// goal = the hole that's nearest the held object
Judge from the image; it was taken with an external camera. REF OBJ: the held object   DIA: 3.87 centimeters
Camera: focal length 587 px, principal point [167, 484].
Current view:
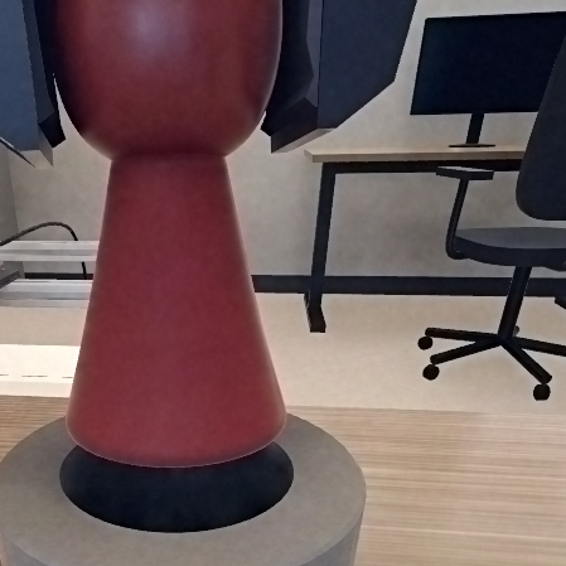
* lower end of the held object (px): [175, 425]
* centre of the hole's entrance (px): [176, 465]
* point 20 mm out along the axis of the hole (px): [174, 361]
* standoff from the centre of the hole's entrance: 8.1 mm
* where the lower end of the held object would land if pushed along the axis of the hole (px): [176, 465]
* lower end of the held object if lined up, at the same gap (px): [175, 425]
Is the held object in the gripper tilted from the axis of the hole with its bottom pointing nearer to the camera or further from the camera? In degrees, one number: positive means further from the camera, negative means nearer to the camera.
-3.7
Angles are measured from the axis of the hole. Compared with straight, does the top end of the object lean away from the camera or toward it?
away
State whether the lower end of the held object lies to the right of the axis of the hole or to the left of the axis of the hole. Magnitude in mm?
right, 0.1 mm
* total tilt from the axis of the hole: 3.7°
